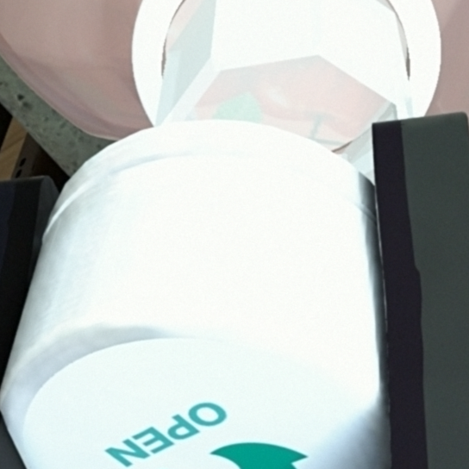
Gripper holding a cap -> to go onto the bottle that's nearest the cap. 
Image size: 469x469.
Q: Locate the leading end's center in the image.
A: (226, 264)
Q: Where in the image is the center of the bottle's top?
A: (288, 162)
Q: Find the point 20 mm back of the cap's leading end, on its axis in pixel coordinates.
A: (208, 443)
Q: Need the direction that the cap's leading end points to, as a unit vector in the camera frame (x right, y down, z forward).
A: [0.05, -0.67, 0.74]
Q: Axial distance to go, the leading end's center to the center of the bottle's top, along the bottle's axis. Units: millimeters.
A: 9 mm
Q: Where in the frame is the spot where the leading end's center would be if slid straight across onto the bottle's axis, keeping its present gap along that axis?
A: (289, 221)
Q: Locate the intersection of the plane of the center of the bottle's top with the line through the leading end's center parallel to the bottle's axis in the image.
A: (230, 203)
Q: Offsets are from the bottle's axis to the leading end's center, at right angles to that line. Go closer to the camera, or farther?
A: Closer.
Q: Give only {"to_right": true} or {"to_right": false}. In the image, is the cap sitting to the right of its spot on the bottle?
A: {"to_right": false}
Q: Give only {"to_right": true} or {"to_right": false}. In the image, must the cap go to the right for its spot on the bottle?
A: {"to_right": true}
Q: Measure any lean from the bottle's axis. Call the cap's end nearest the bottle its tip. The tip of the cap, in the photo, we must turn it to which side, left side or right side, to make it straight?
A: left
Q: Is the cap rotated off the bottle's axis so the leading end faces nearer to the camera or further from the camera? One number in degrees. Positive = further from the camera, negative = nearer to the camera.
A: -4
